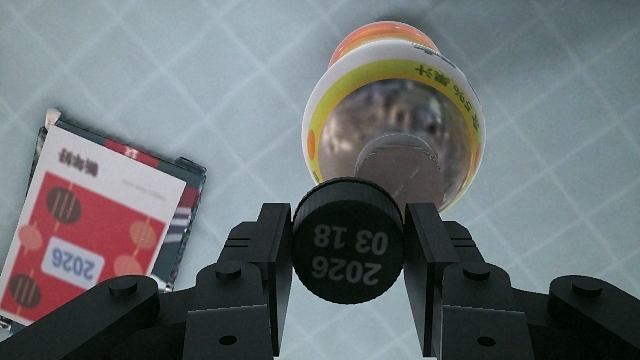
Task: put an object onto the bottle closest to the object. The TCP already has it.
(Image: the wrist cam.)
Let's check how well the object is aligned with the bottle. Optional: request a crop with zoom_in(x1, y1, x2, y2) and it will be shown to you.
zoom_in(160, 0, 520, 360)
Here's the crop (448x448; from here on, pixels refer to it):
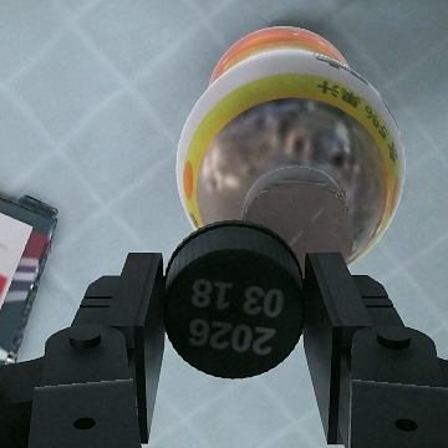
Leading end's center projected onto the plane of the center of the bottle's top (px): (234, 275)
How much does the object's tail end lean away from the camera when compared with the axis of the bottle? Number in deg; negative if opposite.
0.4
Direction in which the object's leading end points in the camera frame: [0.03, -0.31, 0.95]
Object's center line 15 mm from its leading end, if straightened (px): (230, 314)
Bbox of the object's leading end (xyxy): [163, 218, 303, 348]
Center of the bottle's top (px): (297, 238)
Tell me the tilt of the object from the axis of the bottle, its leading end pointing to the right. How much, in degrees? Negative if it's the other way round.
-2.6
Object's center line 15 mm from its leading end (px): (234, 314)
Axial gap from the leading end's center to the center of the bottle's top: 6.1 mm
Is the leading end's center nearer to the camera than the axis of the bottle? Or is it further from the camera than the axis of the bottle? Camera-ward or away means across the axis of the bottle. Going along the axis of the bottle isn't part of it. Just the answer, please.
Further
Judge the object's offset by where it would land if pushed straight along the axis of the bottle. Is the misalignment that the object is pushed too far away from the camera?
Yes
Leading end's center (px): (233, 285)
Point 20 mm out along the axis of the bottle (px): (301, 271)
